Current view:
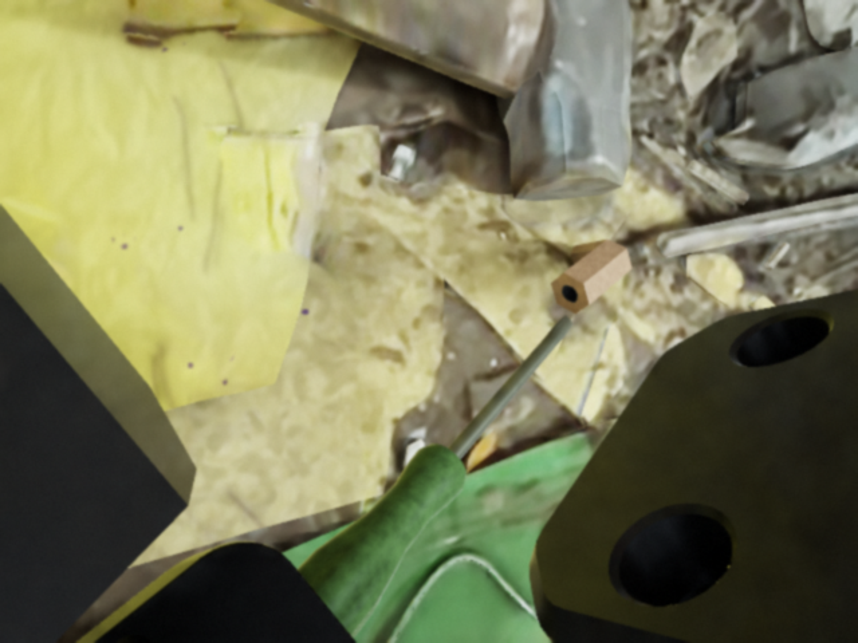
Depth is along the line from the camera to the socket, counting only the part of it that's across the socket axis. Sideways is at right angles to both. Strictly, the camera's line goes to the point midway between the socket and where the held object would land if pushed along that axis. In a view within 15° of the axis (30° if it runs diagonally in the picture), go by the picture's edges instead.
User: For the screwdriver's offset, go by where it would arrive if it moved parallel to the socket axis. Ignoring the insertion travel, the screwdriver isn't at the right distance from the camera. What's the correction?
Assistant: Move it farther from the camera.

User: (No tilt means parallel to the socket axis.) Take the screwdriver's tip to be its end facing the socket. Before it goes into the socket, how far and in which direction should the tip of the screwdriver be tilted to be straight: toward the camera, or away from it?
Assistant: 2° toward the camera

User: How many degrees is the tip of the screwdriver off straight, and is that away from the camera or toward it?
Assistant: 2°, away from the camera

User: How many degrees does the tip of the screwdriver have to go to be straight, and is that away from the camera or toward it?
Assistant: 2°, toward the camera

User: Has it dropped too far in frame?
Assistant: Yes

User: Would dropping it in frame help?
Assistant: No

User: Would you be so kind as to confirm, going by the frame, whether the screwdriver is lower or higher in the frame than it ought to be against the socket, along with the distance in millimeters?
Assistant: Lower, 7 mm

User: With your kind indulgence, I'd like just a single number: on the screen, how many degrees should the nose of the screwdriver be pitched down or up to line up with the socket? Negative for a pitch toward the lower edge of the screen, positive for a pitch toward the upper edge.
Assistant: -6°

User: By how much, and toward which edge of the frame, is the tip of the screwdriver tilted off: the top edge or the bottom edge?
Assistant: 6° toward the top edge

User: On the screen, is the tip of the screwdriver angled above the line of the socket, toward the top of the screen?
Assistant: Yes
